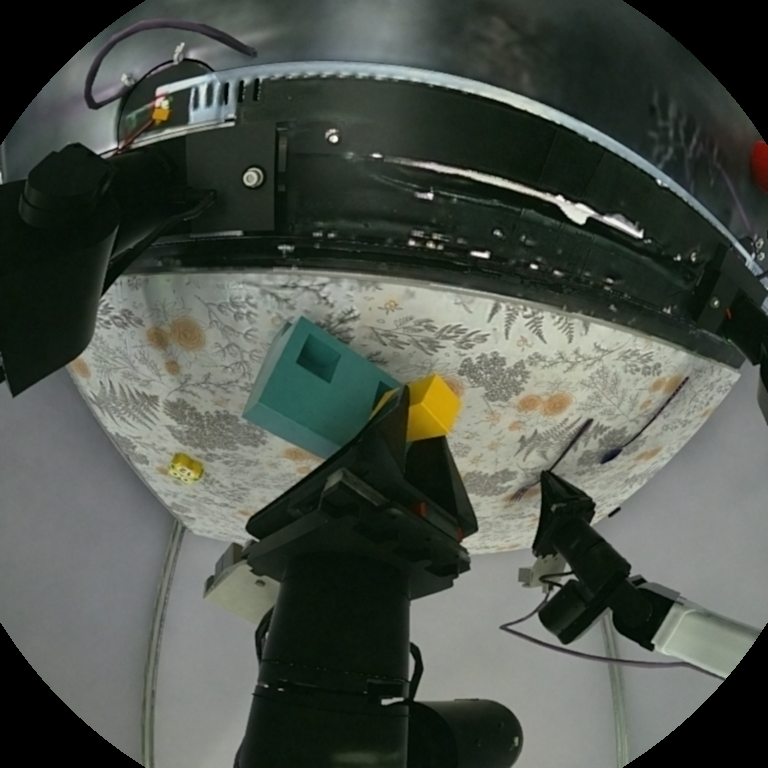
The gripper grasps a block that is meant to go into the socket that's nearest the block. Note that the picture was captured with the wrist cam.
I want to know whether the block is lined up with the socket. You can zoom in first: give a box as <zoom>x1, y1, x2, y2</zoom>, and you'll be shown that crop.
<zoom>310, 330, 490, 510</zoom>
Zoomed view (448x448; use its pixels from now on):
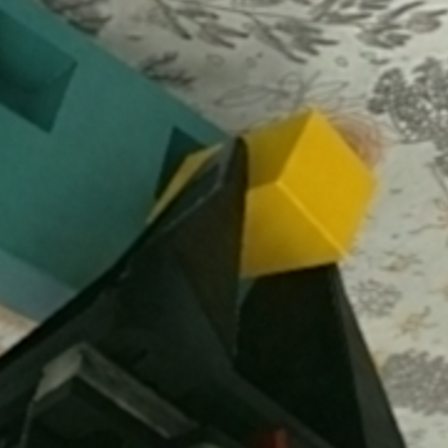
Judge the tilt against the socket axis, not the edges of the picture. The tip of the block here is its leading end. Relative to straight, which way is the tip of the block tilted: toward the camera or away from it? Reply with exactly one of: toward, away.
away
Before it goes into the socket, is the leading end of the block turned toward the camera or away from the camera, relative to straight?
away
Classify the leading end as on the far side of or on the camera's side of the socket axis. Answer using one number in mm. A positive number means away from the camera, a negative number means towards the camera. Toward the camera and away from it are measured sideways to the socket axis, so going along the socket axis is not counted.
-16
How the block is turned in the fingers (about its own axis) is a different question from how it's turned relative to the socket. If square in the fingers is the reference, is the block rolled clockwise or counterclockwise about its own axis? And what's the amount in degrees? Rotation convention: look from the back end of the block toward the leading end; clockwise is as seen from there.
3° clockwise
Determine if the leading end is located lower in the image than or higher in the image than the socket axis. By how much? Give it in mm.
10 mm lower
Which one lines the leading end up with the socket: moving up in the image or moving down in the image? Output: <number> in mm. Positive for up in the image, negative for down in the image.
10
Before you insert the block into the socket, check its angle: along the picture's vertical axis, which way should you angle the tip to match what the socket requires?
Down
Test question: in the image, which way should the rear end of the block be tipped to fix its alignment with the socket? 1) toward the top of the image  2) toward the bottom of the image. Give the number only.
1
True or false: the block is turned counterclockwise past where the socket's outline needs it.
False
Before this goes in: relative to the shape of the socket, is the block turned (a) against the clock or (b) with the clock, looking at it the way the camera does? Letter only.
b
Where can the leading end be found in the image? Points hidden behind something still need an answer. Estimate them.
[198, 220]
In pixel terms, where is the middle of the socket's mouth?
[198, 182]
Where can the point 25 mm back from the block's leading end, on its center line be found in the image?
[259, 203]
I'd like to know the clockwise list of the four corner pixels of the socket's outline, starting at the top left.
[173, 124], [238, 167], [222, 239], [153, 197]
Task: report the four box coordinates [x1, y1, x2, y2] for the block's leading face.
[144, 156, 247, 284]
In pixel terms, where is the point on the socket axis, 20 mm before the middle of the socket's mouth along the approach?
[243, 163]
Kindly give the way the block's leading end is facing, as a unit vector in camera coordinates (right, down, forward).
[-0.60, 0.25, 0.76]
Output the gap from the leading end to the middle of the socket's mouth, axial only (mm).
12
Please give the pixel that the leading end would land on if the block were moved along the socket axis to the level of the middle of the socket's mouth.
[171, 229]
